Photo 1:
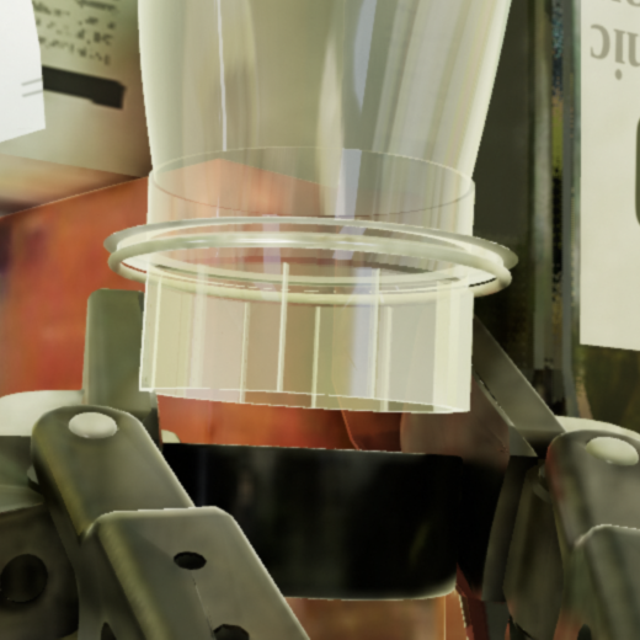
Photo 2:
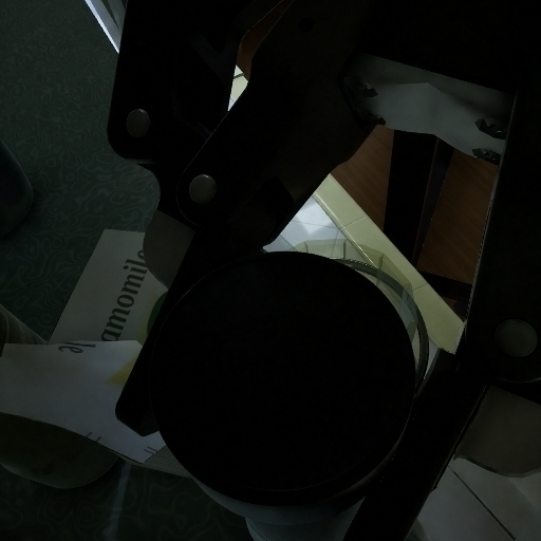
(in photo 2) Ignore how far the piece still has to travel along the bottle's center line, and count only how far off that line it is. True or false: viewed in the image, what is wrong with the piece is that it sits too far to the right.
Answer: False
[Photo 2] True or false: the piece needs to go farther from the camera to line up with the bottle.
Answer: True
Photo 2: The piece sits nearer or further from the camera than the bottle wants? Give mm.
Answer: Nearer, 18.8 mm.
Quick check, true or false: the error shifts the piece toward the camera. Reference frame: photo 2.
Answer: True
